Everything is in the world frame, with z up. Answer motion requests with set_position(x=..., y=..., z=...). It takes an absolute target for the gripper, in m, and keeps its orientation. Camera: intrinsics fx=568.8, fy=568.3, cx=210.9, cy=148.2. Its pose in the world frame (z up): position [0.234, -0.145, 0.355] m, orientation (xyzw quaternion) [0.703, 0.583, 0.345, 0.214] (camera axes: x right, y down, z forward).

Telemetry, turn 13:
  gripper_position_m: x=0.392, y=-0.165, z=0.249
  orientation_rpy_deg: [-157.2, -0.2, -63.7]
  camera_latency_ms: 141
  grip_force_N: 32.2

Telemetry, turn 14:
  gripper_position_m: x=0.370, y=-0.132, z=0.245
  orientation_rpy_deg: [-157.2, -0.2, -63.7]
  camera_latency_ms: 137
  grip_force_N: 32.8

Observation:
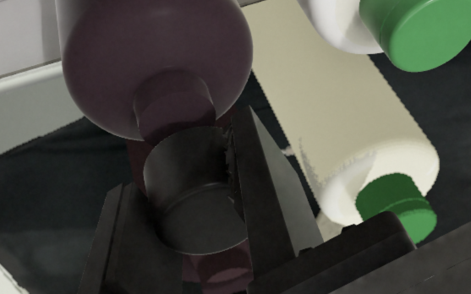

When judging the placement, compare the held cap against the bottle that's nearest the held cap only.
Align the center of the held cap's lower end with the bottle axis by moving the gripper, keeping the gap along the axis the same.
set_position(x=0.365, y=-0.134, z=0.245)
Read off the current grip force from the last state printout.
32.8 N
